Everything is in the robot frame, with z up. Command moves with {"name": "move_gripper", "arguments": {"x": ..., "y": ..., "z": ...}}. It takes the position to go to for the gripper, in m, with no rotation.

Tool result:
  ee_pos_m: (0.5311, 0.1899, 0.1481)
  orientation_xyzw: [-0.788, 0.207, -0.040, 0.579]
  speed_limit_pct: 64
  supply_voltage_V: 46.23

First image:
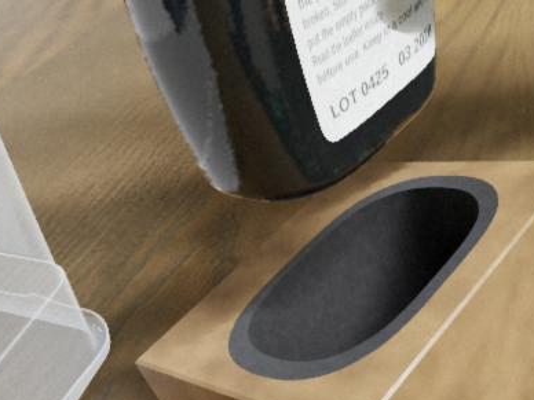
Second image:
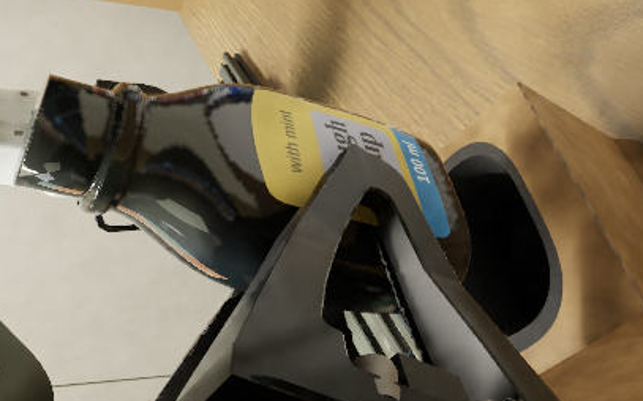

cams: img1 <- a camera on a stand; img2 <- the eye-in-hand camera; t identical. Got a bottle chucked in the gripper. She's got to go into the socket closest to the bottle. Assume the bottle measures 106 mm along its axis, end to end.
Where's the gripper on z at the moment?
0.1481
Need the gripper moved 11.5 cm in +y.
{"name": "move_gripper", "arguments": {"x": 0.5311, "y": 0.3049, "z": 0.1481}}
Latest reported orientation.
[-0.788, 0.207, -0.040, 0.579]
